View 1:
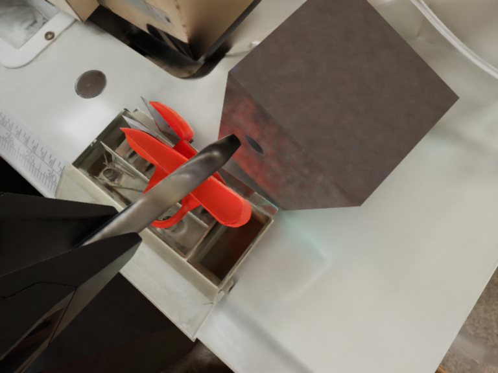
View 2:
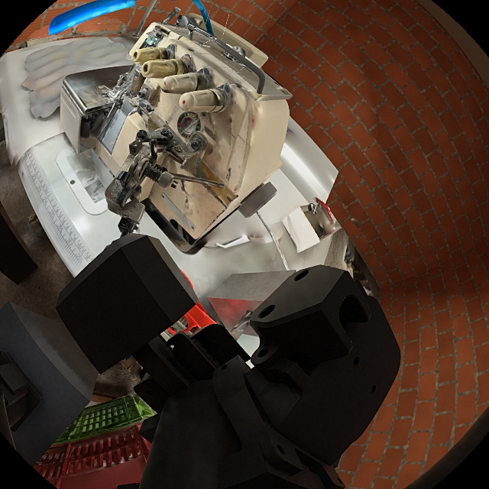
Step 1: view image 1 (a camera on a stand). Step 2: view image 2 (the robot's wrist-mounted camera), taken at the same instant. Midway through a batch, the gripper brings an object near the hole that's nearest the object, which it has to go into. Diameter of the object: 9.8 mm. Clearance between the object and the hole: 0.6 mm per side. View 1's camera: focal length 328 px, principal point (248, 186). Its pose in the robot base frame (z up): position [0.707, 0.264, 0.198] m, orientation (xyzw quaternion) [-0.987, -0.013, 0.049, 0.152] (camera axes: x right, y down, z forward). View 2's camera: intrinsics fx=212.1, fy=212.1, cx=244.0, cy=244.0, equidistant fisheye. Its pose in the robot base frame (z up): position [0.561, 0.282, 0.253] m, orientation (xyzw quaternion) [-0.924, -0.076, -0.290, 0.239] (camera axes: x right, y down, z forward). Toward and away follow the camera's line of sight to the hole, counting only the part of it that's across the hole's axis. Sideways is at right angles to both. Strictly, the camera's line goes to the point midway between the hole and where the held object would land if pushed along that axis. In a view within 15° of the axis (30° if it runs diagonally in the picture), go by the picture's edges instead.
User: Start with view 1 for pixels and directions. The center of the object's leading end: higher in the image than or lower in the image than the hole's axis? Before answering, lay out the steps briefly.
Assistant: Leading end at (235, 139), hole at (254, 145)
Gap along the axis ≈ 5.9 mm
Pushed straight in, it lands at (246, 129)
Its miss has a component of 16.7 px up in the image
Scale that way ≈ 2.43 px/mm
Offset = 16.7 / 2.43 = 6.9 mm
Answer: higher

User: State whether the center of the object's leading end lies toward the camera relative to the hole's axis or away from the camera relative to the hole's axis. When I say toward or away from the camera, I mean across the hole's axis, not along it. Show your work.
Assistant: View 1: leading end at (235, 139), hole at (254, 145)
View 2: leading end at (250, 313), hole at (250, 314)
Let g be the gap along the axis, d the offset away from view 1's camera, and s the offset downward in view 1
s ≈ -6.9 mm
In view 1 it looks 3.9 mm out along the axis: 0.97 g + 0.25 d + 0.01 s = 3.9
In view 2 it looks 0.0 mm across the axis (right is positive): -0.69 d + 0.72 s = 0.0
Solving: g = 5.9 mm, d = -7.2 mm
Answer: toward

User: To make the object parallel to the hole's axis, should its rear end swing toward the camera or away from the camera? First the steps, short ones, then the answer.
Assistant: If it were straight, the object would be seen about 77° from end-on
It's seen about 70° from end-on
Its rear end leans 77 - 70 = 7° toward the camera, so its leading end points away from the camera
Answer: away
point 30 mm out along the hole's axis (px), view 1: (203, 194)
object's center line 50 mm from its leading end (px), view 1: (131, 221)
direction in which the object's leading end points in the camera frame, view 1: [0.73, -0.62, 0.29]
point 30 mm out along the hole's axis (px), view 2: (234, 333)
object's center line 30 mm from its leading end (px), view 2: (235, 333)
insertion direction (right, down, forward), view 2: [0.55, -0.46, 0.69]
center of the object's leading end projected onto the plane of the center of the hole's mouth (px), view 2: (253, 310)
